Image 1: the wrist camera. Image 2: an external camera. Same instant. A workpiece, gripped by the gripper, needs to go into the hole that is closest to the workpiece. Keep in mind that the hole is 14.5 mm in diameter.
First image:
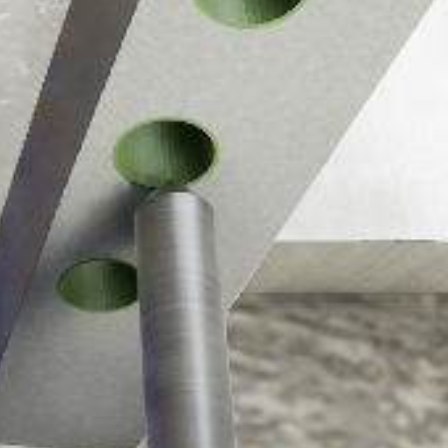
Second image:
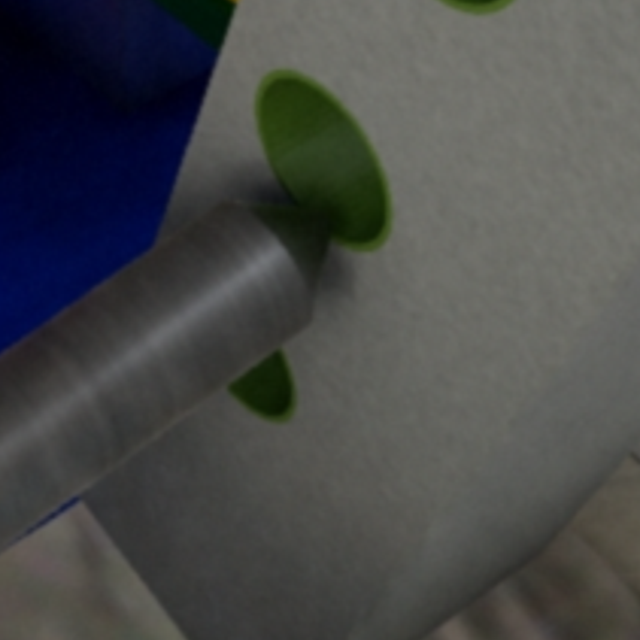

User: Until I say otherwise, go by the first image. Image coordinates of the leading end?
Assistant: (171, 182)

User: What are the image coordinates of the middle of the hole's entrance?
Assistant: (165, 155)

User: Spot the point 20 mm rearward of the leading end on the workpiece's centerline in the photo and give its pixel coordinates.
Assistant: (180, 293)

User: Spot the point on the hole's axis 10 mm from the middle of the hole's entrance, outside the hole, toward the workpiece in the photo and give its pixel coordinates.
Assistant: (170, 204)

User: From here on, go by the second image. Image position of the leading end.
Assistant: (324, 220)

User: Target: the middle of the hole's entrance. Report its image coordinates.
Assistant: (321, 161)

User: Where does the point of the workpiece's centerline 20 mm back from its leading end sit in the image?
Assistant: (126, 361)

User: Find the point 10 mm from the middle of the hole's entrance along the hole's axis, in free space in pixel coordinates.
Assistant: (221, 222)

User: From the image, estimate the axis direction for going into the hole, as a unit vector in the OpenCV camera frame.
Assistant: [0.81, -0.47, 0.34]

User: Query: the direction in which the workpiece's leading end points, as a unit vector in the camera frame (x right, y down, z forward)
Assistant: [0.80, -0.54, 0.26]

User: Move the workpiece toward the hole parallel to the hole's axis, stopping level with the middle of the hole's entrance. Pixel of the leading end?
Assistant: (328, 218)

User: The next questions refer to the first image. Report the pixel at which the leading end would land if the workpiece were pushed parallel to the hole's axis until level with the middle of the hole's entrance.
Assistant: (171, 180)

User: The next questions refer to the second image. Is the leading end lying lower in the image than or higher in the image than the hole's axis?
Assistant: lower

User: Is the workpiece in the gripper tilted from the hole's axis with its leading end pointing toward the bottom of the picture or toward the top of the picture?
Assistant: up

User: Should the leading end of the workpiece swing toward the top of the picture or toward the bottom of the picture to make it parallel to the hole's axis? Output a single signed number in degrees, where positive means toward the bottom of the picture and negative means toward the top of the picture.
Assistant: 3

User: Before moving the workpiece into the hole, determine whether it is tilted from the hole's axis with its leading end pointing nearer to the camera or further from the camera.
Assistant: nearer

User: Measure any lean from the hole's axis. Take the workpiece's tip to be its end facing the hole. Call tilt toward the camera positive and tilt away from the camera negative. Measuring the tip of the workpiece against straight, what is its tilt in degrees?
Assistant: +5°

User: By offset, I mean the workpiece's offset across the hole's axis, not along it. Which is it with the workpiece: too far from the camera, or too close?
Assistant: Too far from the camera, 4.1 mm.

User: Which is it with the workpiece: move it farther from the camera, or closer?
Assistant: Move it closer to the camera, 4.1 mm.
